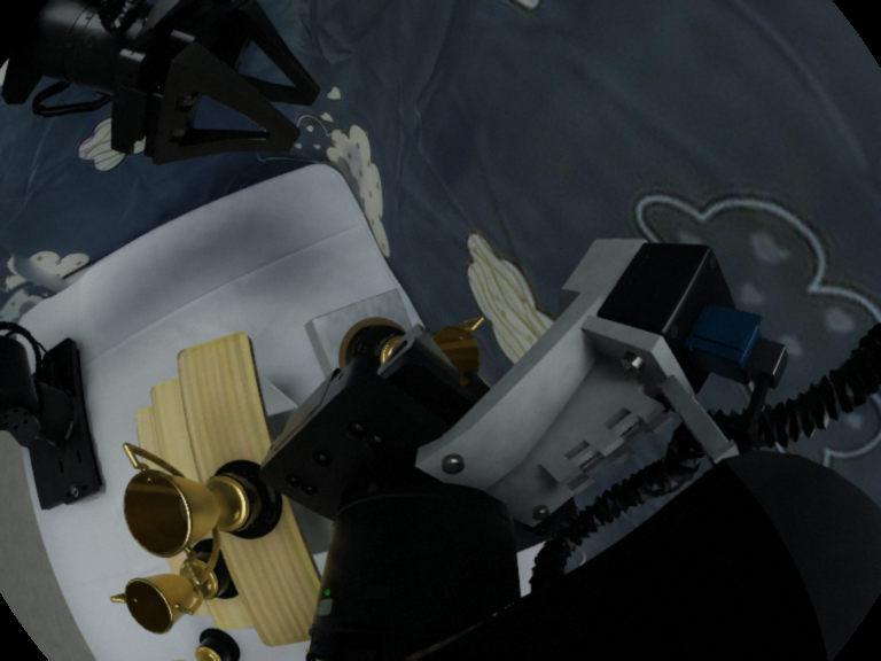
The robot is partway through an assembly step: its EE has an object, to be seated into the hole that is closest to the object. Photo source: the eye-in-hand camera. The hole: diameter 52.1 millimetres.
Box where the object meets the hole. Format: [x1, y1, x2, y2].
[300, 270, 520, 490]
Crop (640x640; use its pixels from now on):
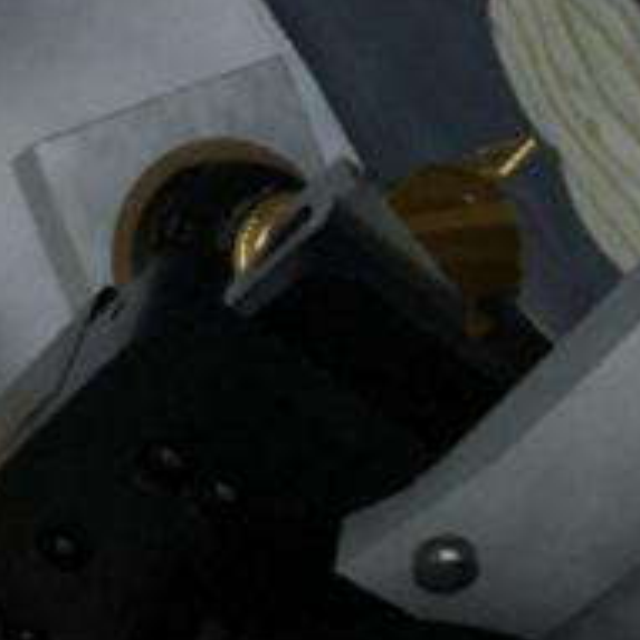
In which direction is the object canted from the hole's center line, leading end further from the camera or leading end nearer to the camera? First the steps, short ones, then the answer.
If it were straight, the object would be seen about 23° from end-on
It's seen about 20° from end-on
Its rear end leans 23 - 20 = 3° nearer to the camera, so its leading end points further from the camera
So: Further
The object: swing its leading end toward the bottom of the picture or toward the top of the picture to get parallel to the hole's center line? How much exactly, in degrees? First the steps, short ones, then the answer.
Leading end at x=246, y=257
50 mm back along its center line: x=331, y=258
If it were straight, that would be at x=341, y=243
The difference has a component of 12.8 px toward the bottom of the picture
At about 4.9 px/mm, that's 12.8 / 4.9 = 2.6 mm
Its rear end leans asin(2.6 / 50) = 3° that way, so its leading end points toward the top of the picture
So: 3 deg down
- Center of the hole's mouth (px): x=229, y=258
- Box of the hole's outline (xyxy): [132, 159, 319, 359]
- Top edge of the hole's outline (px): x=214, y=158
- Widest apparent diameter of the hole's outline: 202 px
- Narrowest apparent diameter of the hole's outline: 186 px
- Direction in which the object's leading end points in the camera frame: [-0.49, 0.07, 0.87]
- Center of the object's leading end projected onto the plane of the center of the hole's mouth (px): x=228, y=260
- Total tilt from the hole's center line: 4 deg
